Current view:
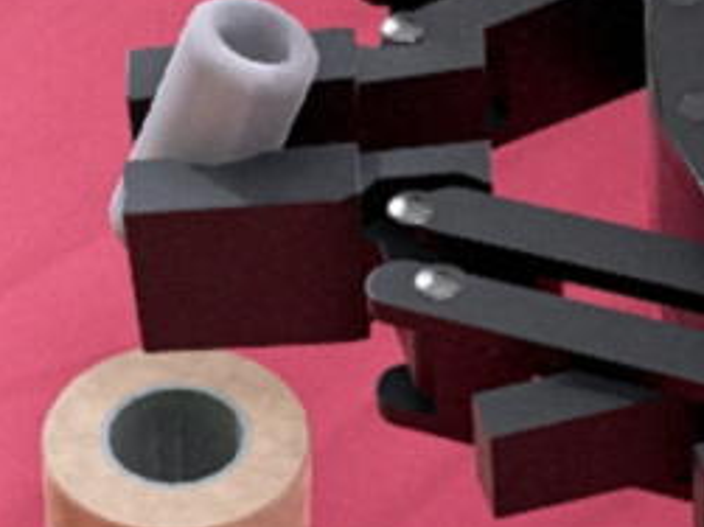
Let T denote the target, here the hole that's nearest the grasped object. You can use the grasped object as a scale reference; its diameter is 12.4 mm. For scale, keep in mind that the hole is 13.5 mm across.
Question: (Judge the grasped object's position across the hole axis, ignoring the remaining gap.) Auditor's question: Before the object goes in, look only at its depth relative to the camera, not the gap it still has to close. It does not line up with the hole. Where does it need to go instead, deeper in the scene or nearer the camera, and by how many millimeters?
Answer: Nearer the camera, 3 mm

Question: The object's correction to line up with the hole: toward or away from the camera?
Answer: Toward

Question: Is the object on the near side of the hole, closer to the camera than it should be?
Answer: No

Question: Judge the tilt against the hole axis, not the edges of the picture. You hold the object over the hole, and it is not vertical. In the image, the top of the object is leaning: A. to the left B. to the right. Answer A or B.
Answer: B

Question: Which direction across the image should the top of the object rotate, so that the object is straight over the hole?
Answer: Left
